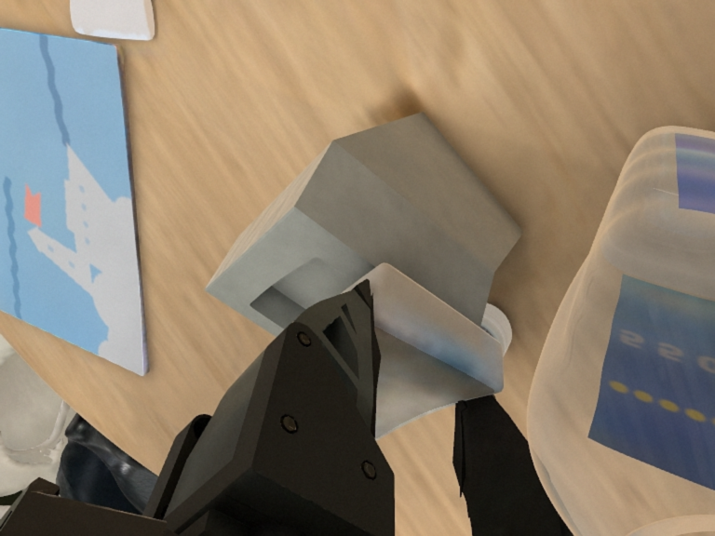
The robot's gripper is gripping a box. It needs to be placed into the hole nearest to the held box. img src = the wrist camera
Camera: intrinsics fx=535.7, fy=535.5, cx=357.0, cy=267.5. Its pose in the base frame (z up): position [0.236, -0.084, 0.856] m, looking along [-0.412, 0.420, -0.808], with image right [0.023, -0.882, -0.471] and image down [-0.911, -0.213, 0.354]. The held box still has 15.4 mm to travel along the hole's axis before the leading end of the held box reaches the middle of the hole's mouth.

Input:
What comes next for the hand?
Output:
Tilt the box's rear end 5 deg to the left and 11 deg further from the camera, pivoting on its leading end. Shift the box 22.8 mm to the left and 28.9 mm further from the camera. Then guide it straight in.
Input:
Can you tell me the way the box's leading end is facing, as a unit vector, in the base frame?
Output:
[0.33, 0.26, -0.91]
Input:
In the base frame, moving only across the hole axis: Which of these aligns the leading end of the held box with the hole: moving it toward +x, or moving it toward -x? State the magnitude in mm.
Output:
-x, 16.8 mm
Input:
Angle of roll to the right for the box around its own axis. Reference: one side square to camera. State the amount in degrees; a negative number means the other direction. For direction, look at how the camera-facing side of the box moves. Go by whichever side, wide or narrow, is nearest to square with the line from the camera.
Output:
32
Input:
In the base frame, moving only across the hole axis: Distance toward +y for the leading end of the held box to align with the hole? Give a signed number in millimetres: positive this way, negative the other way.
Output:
32.3
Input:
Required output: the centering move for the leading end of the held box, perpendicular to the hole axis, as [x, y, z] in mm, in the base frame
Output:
[-16.8, 32.3, -5.3]
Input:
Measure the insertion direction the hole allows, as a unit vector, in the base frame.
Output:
[0.46, 0.10, -0.88]
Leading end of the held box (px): [385, 340]
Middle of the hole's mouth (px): [329, 317]
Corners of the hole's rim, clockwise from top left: [246, 304], [316, 252], [427, 333], [339, 365]
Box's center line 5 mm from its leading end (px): [382, 352]
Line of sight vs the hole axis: 62 deg
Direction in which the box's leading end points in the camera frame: [0.21, -0.67, 0.71]
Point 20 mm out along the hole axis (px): [310, 358]
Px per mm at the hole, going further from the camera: 1.2
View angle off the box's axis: 52 deg
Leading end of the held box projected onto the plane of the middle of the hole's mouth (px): [398, 305]
